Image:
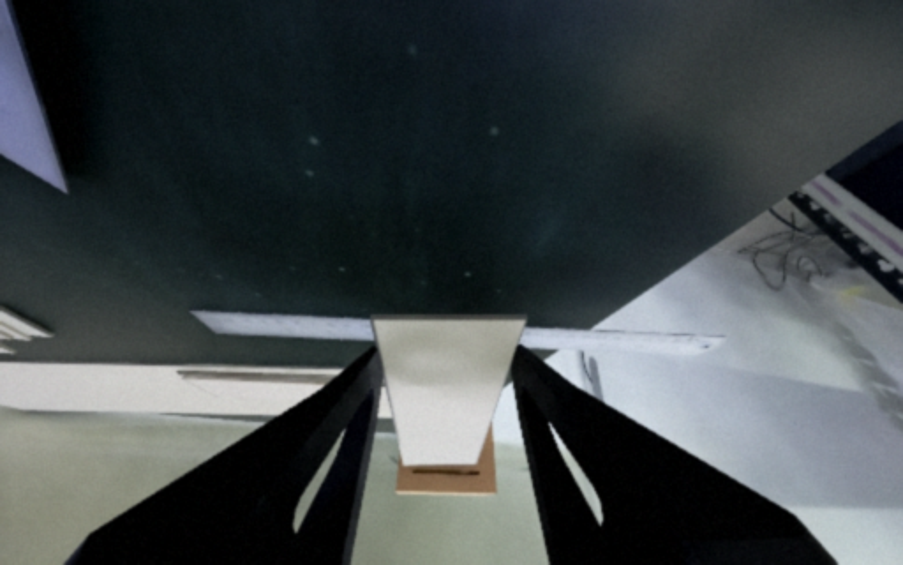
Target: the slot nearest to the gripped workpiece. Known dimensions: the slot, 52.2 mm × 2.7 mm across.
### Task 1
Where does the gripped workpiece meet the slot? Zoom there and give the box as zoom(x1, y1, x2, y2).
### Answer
zoom(360, 285, 640, 565)
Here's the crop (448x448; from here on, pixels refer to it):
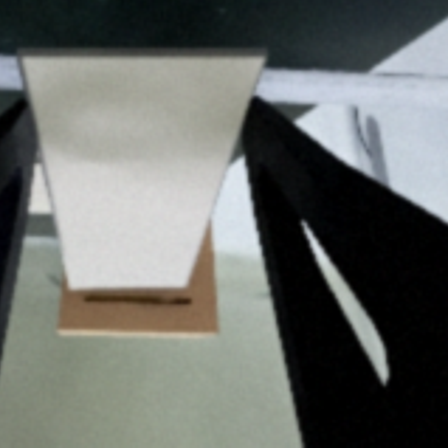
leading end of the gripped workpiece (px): (128, 286)
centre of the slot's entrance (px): (138, 299)
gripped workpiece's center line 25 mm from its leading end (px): (129, 267)
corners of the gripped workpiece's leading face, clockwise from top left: (70, 284), (185, 282), (186, 287), (69, 289)
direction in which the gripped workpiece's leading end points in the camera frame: [-0.05, 0.72, 0.69]
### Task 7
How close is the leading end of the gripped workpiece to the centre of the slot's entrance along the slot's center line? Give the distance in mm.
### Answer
Unclear when looking along the axis: probably 28 to 56 mm. A look from the side would settle it.
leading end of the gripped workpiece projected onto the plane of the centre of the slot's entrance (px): (123, 293)
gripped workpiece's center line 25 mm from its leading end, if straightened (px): (133, 278)
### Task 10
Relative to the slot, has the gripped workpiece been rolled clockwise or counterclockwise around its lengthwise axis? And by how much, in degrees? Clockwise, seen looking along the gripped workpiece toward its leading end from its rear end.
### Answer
1 degree counterclockwise
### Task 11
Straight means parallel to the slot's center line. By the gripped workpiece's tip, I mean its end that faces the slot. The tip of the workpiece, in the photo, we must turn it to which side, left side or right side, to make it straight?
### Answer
left
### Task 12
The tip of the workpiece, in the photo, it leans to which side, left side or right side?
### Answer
right
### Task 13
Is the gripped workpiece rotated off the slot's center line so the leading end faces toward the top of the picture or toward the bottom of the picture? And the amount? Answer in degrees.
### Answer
9 degrees down
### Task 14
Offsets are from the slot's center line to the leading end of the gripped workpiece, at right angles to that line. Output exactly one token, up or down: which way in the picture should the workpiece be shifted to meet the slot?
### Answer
down
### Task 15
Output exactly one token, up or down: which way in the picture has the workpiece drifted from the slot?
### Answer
up
